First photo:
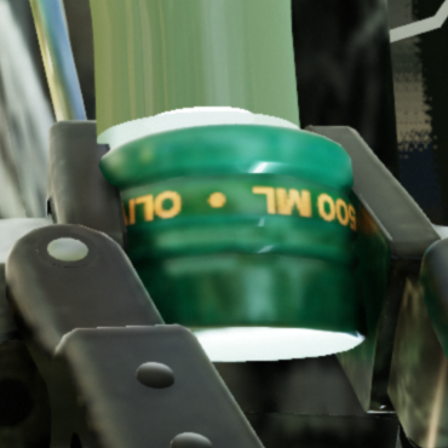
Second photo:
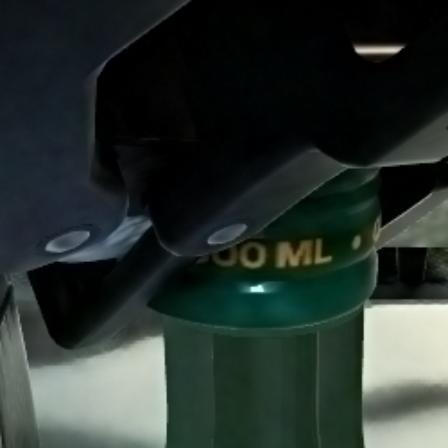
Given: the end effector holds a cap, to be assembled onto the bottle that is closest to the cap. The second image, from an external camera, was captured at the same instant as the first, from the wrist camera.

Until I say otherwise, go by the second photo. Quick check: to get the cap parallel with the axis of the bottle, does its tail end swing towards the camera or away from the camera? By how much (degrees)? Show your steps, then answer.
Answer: Leading end at [248, 285]
10 mm back along its center line: [250, 205]
If it were straight, that would be at [247, 204]
The difference has a component of 0.7 px towards the camera
At about 2.26 px/mm, that's 0.7 / 2.26 = 0.3 mm
Its tail end leans asin(0.3 / 10) = 2° that way, so its leading end points away from the camera
So: Away, 2 degrees
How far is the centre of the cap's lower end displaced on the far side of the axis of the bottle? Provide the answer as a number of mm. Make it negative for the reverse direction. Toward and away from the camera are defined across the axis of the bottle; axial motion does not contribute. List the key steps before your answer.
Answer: The second photo: leading end at [248, 285], bottle at [263, 301]
The first photo: leading end at [220, 158], bottle at [196, 138]
Let g be the gap along the axis, d the offset away from the second photo's camera, and s the offset to the right in the second photo
s ≈ -1.9 mm
In the second photo it looks 2.0 mm out along the axis: 0.94 g + 0.33 d = 2.0
In the first photo it looks 2.7 mm across the axis (right is positive): -0.73 d - 0.68 s = 2.7
Solving: g = 2.8 mm, d = -1.9 mm
So: -1.9
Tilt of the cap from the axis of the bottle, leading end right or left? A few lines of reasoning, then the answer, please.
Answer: Leading end at [248, 285]
10 mm back along its center line: [250, 205]
If it were straight, that would be at [247, 204]
The difference has a component of 3.4 px right
At about 8.42 px/mm, that's 3.4 / 8.42 = 0.4 mm
Its tail end leans asin(0.4 / 10) = 2° that way, so its leading end points left
So: Left
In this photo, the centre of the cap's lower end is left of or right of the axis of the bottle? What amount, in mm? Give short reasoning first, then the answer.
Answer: Leading end at [248, 285], bottle at [263, 301]
Gap along the axis ≈ 2.8 mm
Pushed straight on, it lands at [248, 306]
Its miss has a component of 14.9 px left
Scale that way ≈ 8.06 px/mm
Offset = 14.9 / 8.06 = 1.8 mm
So: Left, 1.8 mm
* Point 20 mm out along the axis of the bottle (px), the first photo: [206, 297]
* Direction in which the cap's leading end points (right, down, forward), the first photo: [0.02, -0.94, 0.35]
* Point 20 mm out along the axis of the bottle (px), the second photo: [261, 140]
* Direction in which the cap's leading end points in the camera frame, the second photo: [-0.05, 0.88, 0.48]
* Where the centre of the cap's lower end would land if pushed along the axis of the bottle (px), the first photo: [219, 137]
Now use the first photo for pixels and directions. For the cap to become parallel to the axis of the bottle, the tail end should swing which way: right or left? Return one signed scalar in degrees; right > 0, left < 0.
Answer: 0
